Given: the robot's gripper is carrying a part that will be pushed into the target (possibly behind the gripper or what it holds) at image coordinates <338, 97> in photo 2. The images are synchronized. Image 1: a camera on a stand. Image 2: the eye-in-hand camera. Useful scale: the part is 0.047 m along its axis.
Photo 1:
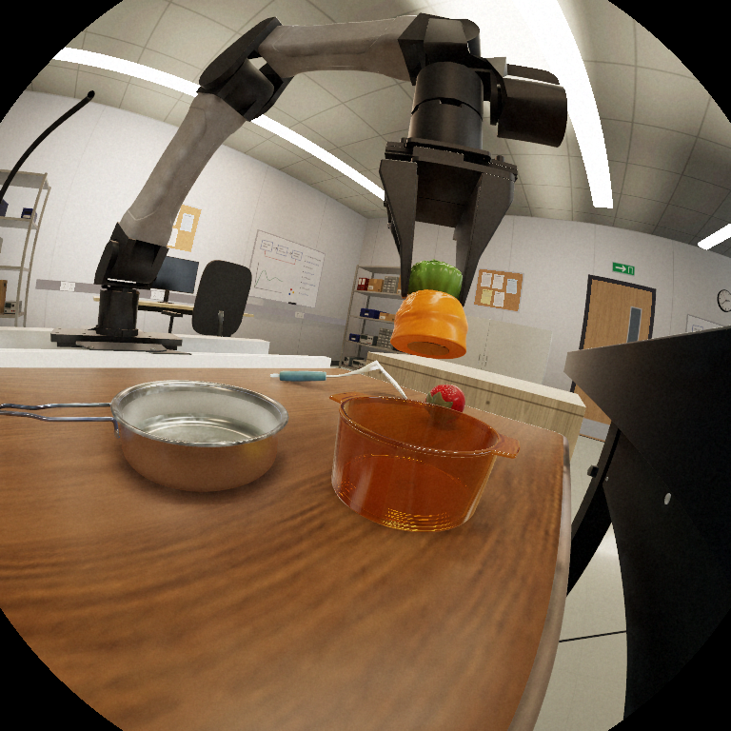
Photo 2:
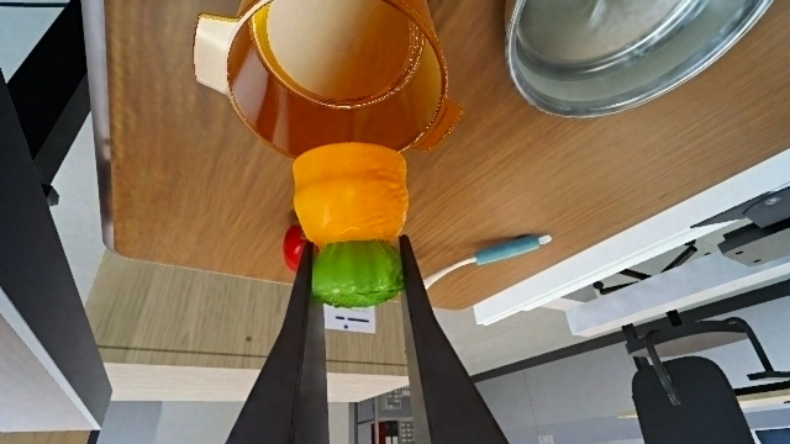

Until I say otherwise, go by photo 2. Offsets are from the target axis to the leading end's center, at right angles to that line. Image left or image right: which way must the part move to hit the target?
Image left
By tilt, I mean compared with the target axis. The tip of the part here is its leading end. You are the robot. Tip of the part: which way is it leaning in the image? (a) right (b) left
b
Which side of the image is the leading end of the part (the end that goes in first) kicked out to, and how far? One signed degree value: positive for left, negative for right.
3°
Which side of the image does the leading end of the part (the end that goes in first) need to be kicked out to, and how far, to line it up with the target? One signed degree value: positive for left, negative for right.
-3°
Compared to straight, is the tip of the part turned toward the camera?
Yes
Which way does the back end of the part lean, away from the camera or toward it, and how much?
Away from the camera, 18 degrees.
